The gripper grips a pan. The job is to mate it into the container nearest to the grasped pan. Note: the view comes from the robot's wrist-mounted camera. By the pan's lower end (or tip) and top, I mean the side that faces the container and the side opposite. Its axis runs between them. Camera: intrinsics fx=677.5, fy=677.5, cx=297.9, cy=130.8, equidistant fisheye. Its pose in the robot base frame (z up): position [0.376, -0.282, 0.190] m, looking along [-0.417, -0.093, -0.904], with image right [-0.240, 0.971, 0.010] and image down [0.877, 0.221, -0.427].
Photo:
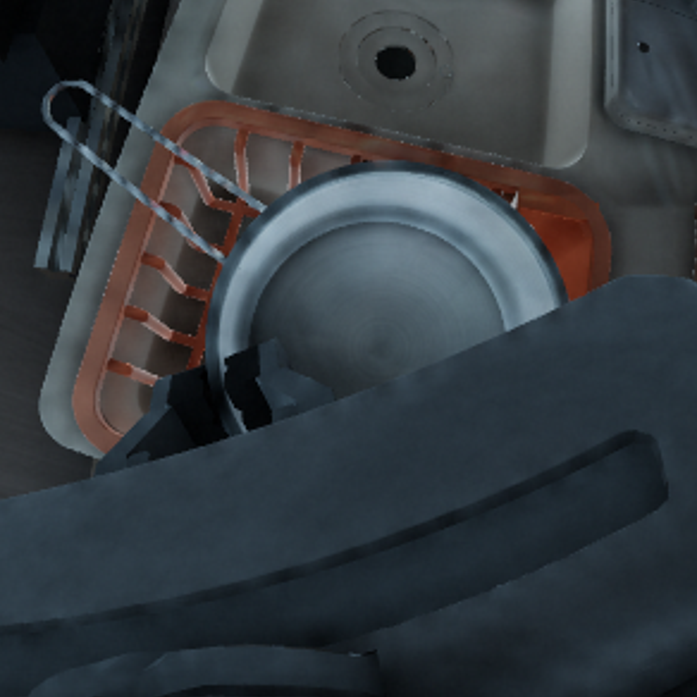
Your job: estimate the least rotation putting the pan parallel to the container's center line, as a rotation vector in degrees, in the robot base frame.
[3, -3, 0]
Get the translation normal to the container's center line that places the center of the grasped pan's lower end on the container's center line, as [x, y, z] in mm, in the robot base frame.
[-9.3, -7.2, 0.0]
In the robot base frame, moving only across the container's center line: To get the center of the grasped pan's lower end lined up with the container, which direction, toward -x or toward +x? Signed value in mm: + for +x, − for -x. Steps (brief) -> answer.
Move to the right ≈ -4.8 mm, along [-0.24, 0.97, 0.00]
Move toward the bottom of the picture ≈ -10.7 mm, along [0.97, 0.24, 0.00]
x: -4.8 × -0.24 + -10.7 × 0.97 = -9.2 mm
Final answer: -9.2
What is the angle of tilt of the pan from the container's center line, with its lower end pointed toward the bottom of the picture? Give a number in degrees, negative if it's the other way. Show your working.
Lower end at (381, 348)
20 mm back along its center line: (393, 343)
If it were straight, that would be at (390, 339)
The difference has a component of 4.2 px toward the bottom of the picture
At about 3.65 px/mm, that's 4.2 / 3.65 = 1.2 mm
Its top leans asin(1.2 / 20) = 3° that way, so its lower end points toward the top of the picture
Final answer: -3
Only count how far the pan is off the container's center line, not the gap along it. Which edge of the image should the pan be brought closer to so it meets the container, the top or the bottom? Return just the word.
top
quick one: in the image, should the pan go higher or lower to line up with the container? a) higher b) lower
a
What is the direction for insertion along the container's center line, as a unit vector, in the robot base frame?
[0.00, 0.00, -1.00]
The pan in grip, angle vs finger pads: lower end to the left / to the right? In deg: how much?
left, 10°
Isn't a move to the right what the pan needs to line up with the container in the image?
No
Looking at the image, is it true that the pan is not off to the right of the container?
No
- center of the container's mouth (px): (361, 317)
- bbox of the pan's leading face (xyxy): [235, 210, 517, 490]
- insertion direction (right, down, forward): [-0.01, 0.43, 0.90]
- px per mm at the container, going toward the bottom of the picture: 3.2
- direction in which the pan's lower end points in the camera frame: [-0.04, 0.37, 0.93]
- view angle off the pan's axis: 10°
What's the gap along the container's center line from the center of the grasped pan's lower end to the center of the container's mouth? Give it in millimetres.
Unclear when looking along the axis: probably 2 to 24 mm. A side view would help.
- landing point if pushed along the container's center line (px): (378, 350)
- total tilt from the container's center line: 4°
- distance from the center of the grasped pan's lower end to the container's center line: 11.8 mm
